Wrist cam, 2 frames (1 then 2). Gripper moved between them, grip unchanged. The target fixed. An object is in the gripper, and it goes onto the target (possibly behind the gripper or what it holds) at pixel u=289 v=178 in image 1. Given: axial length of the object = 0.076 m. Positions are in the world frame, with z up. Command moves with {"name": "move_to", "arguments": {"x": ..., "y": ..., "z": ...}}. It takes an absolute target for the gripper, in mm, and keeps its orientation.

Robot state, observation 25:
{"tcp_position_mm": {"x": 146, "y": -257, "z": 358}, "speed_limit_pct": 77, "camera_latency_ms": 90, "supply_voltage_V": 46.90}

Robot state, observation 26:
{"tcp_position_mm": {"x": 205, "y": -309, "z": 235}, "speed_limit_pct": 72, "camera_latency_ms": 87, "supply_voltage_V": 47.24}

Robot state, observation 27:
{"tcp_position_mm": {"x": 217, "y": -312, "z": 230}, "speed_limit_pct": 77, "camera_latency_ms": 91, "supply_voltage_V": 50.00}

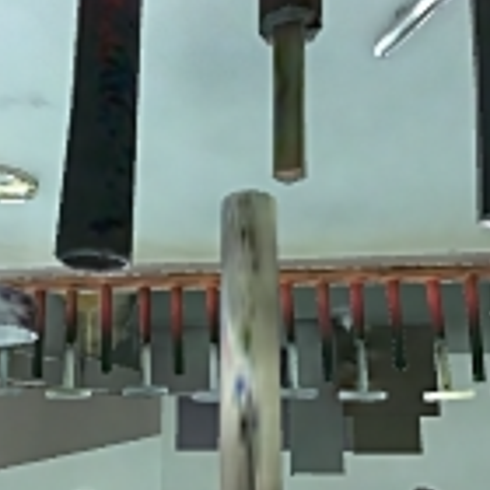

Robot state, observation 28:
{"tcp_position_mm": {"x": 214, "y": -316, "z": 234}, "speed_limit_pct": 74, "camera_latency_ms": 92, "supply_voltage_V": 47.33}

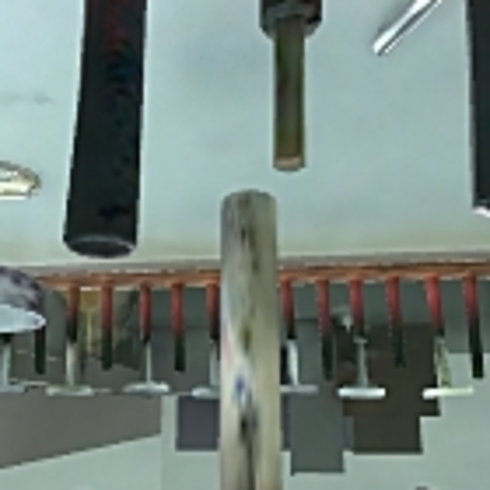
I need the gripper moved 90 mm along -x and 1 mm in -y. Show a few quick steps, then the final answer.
Now at {"x": 214, "y": -316, "z": 234}
Move by {"x": -90, "y": -1, "z": 0}
x: 214 - 90 = 124
y: -316 - 1 = -317
z: 234 + 0 = 234
So: {"name": "move_to", "arguments": {"x": 124, "y": -317, "z": 234}}

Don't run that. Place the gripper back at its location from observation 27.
{"name": "move_to", "arguments": {"x": 217, "y": -312, "z": 230}}
